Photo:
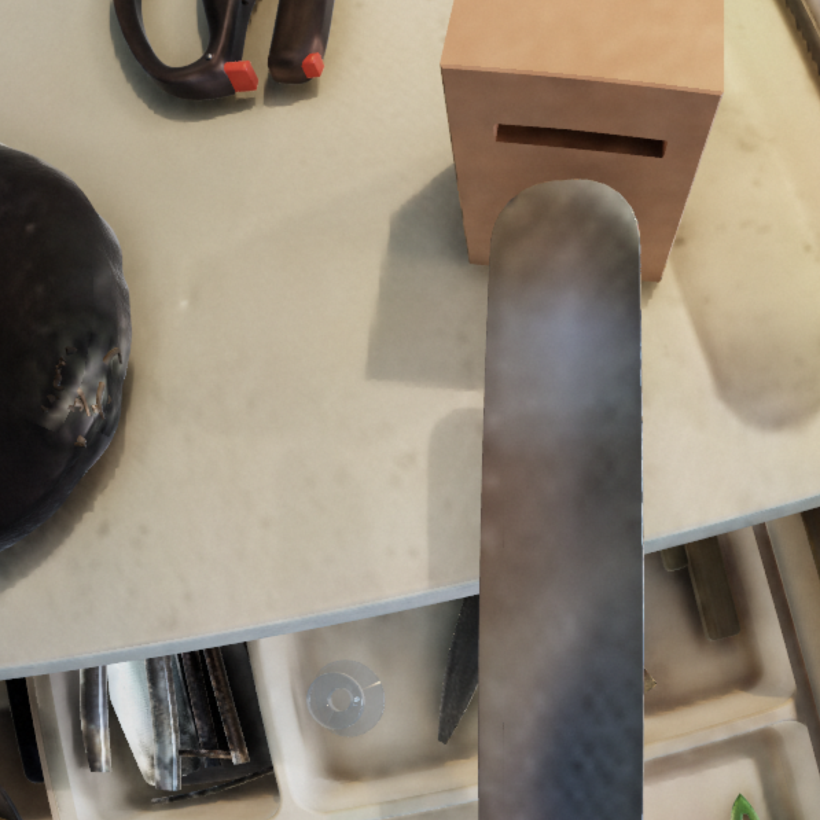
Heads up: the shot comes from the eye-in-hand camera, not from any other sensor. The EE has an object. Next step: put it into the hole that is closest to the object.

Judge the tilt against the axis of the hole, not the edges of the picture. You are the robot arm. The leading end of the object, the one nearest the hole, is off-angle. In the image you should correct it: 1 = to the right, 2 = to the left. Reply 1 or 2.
1
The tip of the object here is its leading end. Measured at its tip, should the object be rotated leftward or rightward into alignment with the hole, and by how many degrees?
Rightward, 6°
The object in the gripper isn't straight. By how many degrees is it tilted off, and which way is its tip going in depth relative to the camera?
8°, tip toward the camera
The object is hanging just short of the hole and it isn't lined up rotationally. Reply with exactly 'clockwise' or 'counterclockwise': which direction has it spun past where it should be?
counterclockwise
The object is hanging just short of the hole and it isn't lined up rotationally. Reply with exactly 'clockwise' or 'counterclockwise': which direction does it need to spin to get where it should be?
clockwise
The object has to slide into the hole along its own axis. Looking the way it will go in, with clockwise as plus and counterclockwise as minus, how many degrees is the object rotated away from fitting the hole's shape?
-14°
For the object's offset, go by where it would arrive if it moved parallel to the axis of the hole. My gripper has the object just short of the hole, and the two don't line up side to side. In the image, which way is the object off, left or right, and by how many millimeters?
Left, 2.2 mm
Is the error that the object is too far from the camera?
No
